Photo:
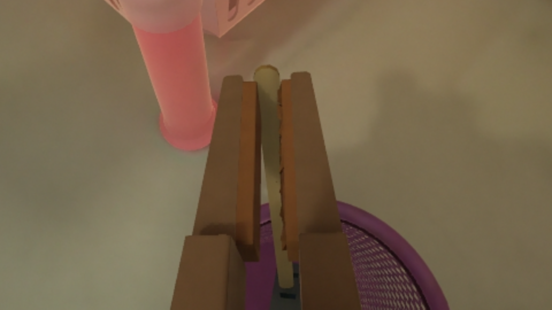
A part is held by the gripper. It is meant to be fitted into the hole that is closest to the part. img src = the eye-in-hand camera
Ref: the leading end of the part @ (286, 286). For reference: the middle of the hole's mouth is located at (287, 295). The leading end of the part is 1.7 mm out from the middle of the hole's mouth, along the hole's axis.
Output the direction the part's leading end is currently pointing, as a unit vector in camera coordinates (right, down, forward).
[0.08, 0.76, 0.65]
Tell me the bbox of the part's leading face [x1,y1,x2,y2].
[280, 284, 292, 288]
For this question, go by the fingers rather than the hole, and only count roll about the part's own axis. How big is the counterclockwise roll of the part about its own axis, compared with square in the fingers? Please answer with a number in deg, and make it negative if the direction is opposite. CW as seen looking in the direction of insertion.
1
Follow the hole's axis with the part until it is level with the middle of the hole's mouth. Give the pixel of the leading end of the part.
(286, 289)
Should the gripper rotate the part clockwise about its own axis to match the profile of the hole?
yes
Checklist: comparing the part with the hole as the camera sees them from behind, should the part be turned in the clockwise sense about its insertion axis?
Yes
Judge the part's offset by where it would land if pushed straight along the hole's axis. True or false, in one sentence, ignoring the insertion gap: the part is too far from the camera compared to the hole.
True, it is too far from the camera.
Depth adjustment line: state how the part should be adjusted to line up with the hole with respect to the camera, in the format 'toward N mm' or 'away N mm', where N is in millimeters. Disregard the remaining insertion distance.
toward 3 mm
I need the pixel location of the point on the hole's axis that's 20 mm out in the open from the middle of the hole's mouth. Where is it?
(283, 260)
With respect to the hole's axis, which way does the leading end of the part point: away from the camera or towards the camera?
away
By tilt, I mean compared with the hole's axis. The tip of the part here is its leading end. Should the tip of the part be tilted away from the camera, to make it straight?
No
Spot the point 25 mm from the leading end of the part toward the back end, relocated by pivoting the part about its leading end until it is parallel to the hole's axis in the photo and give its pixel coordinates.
(282, 241)
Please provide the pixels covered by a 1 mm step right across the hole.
2.5
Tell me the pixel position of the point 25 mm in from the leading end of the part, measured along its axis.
(283, 256)
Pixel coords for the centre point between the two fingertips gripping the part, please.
(268, 95)
